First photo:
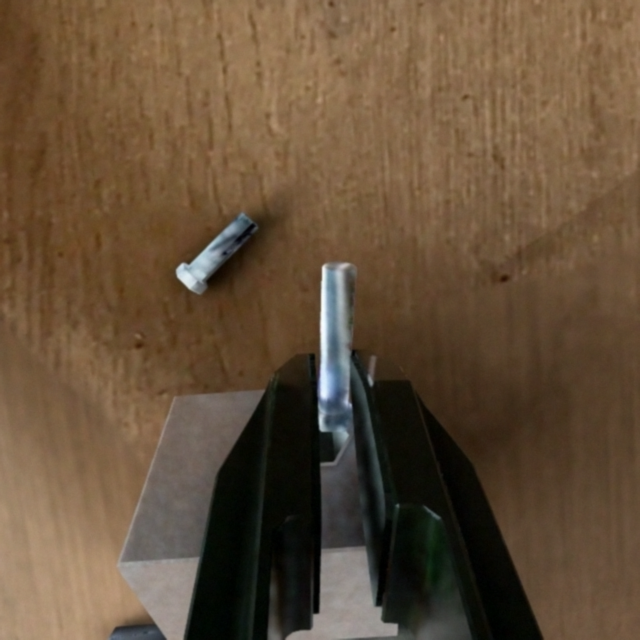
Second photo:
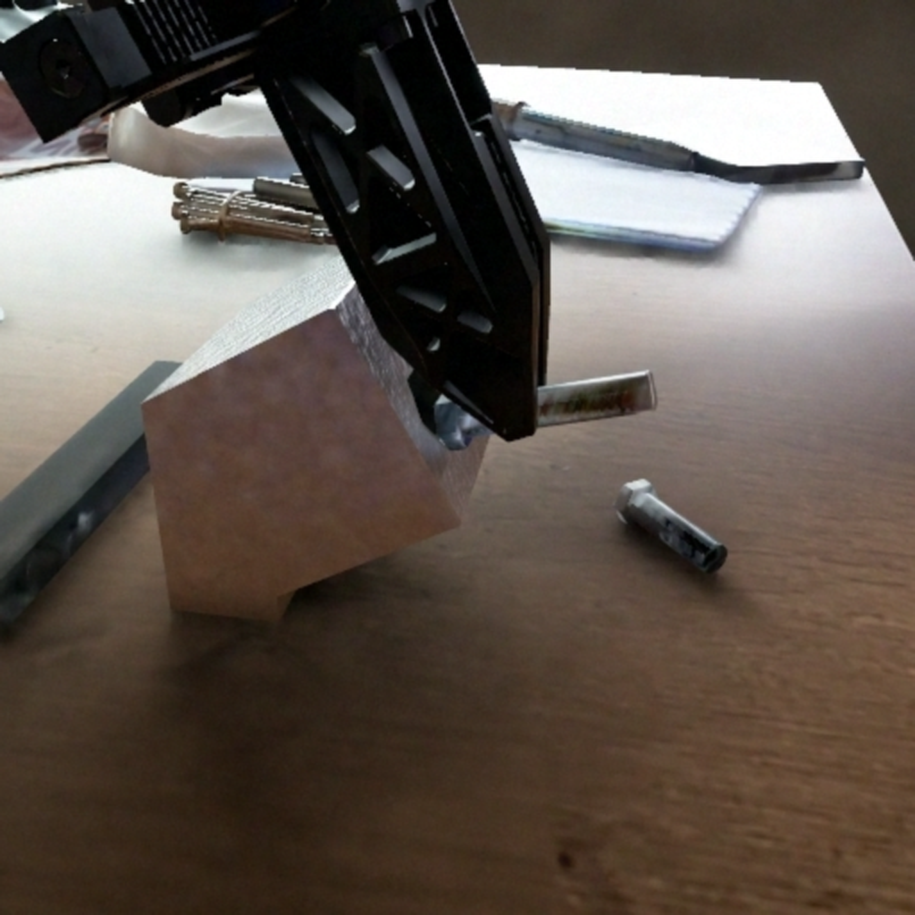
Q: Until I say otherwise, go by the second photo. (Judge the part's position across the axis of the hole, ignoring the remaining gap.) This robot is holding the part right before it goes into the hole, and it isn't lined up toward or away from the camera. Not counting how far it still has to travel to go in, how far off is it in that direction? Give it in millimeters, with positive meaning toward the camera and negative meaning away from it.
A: +3 mm
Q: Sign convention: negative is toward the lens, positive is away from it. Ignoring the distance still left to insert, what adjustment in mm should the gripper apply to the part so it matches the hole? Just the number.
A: 3
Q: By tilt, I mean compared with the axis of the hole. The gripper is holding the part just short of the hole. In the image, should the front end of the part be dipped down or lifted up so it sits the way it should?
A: down
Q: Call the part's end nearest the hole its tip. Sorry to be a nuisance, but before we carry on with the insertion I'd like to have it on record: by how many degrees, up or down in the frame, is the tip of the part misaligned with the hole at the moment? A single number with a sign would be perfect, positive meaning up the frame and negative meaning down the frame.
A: +14°
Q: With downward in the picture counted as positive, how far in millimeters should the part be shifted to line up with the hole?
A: -4 mm
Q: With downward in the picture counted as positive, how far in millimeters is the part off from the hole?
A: +4 mm
